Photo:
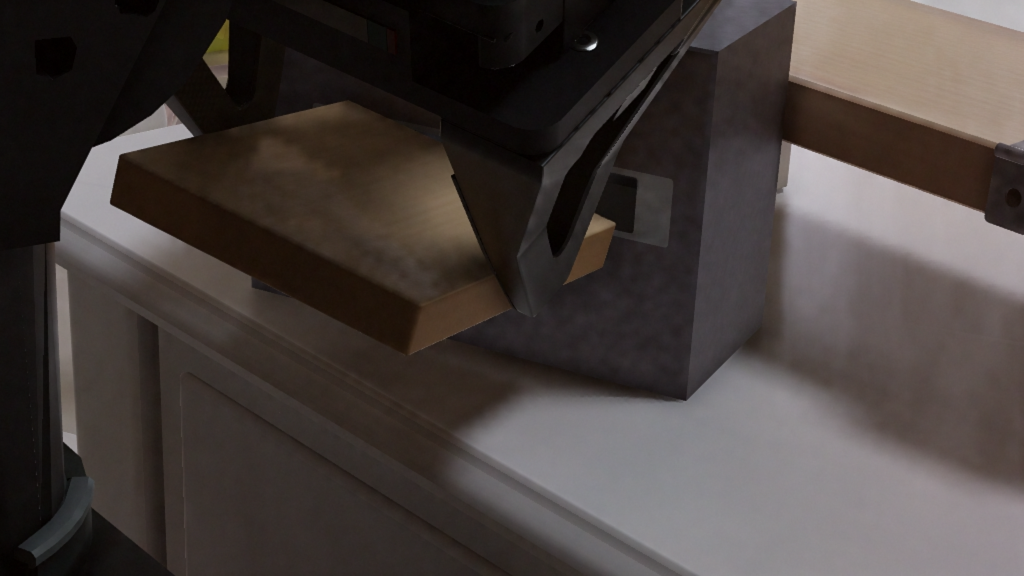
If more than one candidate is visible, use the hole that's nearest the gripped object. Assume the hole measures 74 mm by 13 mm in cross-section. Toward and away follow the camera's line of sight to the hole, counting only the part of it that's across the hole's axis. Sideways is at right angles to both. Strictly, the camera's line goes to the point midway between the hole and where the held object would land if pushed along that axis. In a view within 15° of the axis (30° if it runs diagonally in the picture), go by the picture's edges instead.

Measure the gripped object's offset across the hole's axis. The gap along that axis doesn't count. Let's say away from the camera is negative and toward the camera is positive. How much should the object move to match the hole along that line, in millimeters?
+0.9 mm
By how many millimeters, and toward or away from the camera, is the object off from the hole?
0.9 mm away from the camera.
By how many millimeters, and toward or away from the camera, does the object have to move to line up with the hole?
0.9 mm toward the camera.
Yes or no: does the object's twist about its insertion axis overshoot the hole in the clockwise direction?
Yes
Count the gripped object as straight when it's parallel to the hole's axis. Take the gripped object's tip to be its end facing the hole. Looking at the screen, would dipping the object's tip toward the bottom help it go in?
No
